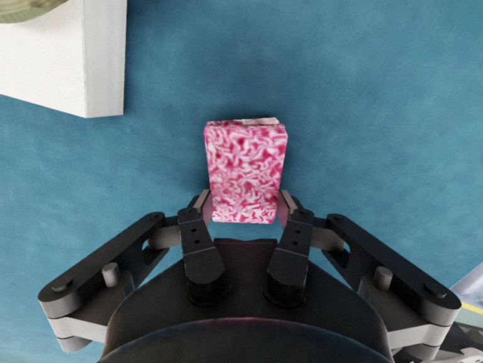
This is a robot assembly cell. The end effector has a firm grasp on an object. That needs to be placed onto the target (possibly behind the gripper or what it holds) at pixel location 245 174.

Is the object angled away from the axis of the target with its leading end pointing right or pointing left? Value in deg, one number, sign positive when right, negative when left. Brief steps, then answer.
Leading end at (245, 178)
10 mm back along its center line: (245, 184)
If it were straight, that would be at (245, 183)
The difference has a component of 0.3 px left
At about 1.27 px/mm, that's 0.3 / 1.27 = 0.2 mm
Its tail end leans asin(0.2 / 10) = 1° that way, so its leading end points right
Answer: 1

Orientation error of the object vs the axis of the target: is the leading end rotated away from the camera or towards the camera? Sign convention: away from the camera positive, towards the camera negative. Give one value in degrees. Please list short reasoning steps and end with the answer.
If it were straight, the object would be seen about 23° from end-on
It's seen about 31° from end-on
Its tail end leans 31 - 23 = 8° away from the camera, so its leading end points towards the camera
Answer: -8

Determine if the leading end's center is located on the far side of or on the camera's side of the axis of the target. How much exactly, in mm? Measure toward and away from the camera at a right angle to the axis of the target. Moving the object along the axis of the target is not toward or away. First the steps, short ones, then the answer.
Leading end at (245, 178), target at (245, 174)
Gap along the axis ≈ 7.8 mm
Pushed straight on, it lands at (244, 174)
Its miss has a component of 0.5 px away from the camera
Scale that way ≈ 1.06 px/mm
Offset = 0.5 / 1.06 = 0.5 mm
Answer: 0.5 mm to the far side

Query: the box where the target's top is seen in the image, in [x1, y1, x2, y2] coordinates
[206, 120, 281, 217]

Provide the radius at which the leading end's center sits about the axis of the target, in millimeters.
0.5
